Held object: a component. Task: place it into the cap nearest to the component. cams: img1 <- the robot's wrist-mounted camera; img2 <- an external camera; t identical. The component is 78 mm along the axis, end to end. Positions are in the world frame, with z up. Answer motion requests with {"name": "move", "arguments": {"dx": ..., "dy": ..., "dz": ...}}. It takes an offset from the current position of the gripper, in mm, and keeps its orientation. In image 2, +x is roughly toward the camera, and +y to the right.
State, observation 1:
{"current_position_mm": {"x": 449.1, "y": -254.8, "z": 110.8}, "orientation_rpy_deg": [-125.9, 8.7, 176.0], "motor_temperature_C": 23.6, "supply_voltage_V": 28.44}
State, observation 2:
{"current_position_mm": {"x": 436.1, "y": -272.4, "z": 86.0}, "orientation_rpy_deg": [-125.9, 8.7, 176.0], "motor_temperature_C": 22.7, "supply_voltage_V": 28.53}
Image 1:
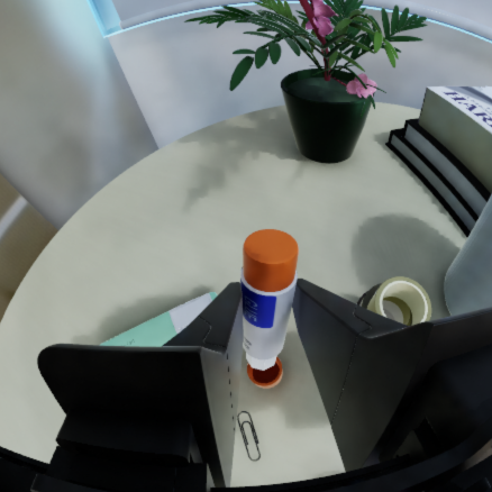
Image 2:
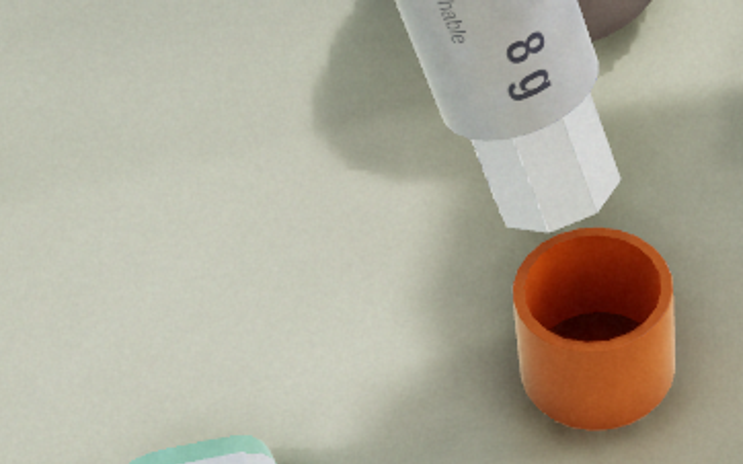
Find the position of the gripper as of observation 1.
{"x": 449.1, "y": -254.8, "z": 110.8}

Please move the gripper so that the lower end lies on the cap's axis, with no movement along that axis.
{"name": "move", "arguments": {"dx": 0.5, "dy": 3.8, "dz": 0.0}}
